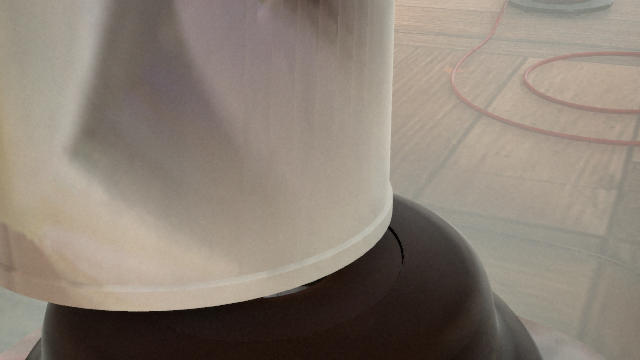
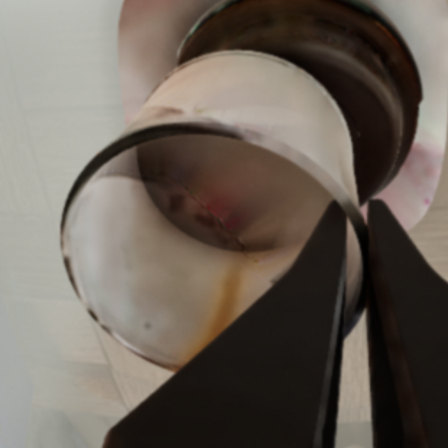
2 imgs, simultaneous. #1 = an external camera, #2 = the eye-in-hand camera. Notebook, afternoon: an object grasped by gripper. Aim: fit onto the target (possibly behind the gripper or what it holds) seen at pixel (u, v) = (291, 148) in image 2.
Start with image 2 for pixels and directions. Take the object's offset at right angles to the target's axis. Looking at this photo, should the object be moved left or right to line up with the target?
It should be moved right.
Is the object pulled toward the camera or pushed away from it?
pushed
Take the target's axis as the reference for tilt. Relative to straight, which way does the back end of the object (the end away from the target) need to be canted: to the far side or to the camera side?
Far side
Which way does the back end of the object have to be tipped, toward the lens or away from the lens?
Away from the lens
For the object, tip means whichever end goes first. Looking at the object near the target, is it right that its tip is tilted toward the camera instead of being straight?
No
